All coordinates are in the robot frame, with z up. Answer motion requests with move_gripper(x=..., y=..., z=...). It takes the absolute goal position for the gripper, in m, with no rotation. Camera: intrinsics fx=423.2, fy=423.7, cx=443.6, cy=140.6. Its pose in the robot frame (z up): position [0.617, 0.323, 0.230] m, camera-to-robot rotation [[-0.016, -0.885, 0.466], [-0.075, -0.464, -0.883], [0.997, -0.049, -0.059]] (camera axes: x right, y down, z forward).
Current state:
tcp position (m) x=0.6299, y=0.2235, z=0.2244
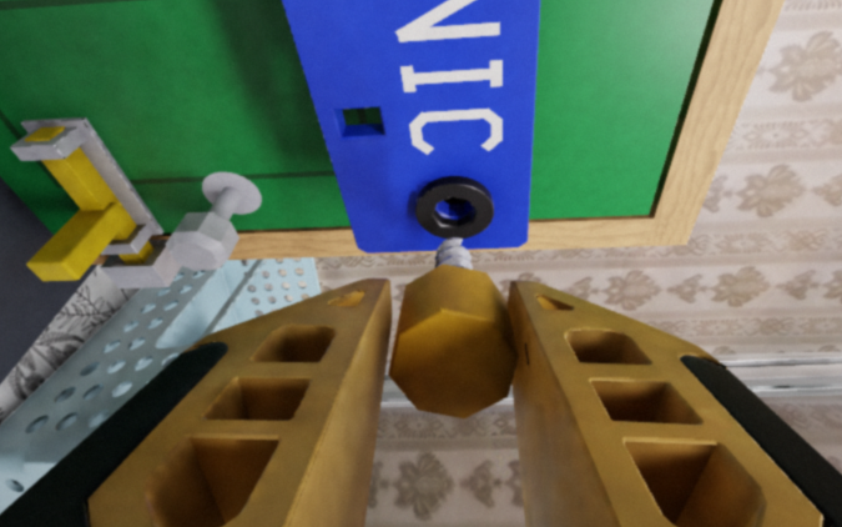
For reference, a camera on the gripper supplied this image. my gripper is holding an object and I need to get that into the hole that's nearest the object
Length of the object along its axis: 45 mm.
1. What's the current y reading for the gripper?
0.2235 m
